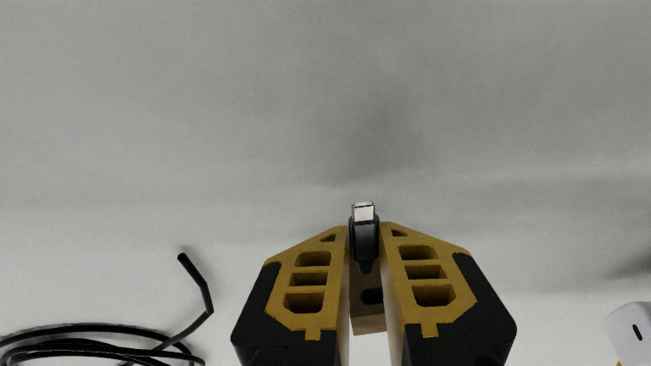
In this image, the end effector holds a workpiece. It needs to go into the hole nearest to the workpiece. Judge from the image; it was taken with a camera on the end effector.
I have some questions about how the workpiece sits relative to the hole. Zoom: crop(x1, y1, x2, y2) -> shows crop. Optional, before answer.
crop(300, 160, 470, 330)
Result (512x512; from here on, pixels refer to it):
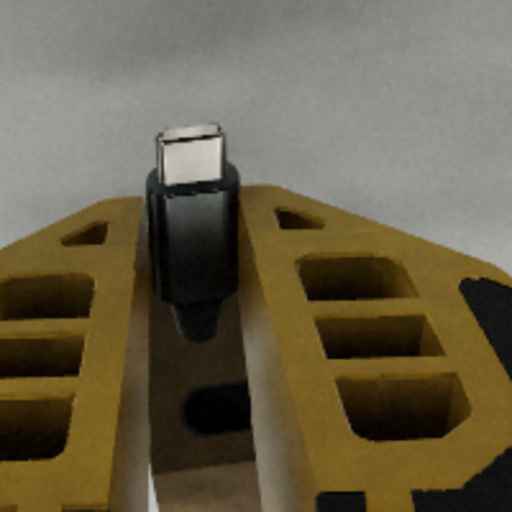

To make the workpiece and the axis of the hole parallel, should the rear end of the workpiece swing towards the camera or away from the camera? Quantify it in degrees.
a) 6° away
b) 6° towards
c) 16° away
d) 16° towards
d

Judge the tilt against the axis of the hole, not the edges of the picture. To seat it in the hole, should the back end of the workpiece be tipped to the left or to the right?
left

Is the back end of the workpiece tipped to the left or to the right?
right
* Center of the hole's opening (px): (225, 408)
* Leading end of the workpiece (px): (198, 330)
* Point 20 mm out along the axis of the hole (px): (222, 351)
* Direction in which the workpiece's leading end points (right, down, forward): [0.08, 0.80, 0.60]
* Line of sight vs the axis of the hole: 22°

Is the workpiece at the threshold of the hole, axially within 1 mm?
No
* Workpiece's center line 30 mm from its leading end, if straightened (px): (187, 214)
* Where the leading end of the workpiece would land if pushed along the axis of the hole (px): (206, 412)
